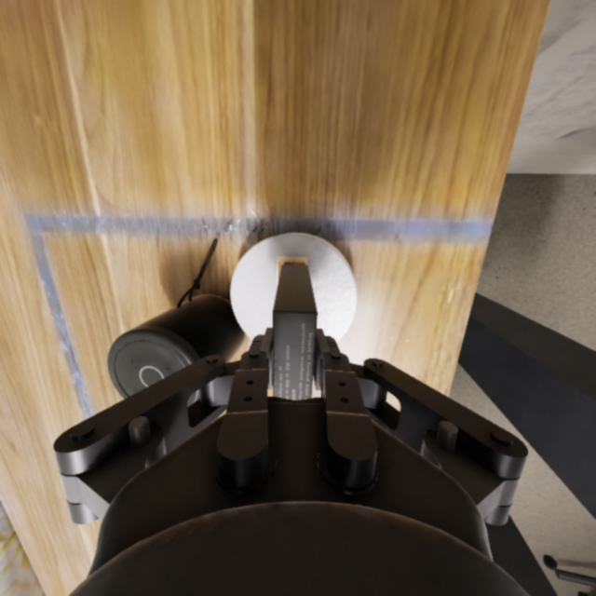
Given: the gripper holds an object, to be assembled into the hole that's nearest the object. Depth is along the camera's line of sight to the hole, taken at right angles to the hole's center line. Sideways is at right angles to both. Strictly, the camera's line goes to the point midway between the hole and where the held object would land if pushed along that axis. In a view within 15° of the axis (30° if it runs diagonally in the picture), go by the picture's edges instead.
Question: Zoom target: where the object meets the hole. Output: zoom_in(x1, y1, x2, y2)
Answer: zoom_in(170, 220, 340, 390)
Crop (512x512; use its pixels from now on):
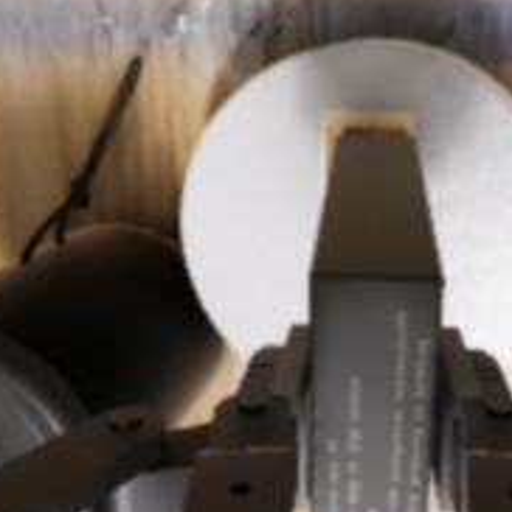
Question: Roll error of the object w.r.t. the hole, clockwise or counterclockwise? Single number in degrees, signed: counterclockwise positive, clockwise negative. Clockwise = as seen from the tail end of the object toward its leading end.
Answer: -1
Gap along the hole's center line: 0.0053 m
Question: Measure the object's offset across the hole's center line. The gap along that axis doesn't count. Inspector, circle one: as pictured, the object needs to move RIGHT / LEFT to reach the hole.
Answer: Left
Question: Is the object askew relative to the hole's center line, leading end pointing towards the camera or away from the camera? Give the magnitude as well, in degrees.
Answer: 0 degrees
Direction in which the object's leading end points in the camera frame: [-0.01, -0.38, 0.93]
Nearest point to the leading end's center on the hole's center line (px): [362, 248]
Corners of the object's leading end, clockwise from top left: [335, 133], [416, 136], [405, 349], [334, 348]
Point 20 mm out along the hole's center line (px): [353, 264]
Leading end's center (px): [372, 248]
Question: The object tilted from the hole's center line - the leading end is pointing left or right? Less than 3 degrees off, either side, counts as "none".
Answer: Left
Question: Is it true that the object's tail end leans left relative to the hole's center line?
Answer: No
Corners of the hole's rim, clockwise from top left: [326, 125], [408, 128], [402, 351], [327, 345]
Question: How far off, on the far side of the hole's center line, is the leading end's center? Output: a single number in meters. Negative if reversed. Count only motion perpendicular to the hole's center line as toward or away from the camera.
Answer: -0.0015
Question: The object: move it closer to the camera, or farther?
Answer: Farther
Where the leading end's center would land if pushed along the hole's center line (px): [375, 243]
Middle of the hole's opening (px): [365, 243]
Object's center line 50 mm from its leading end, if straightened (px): [337, 314]
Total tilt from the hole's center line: 11 degrees
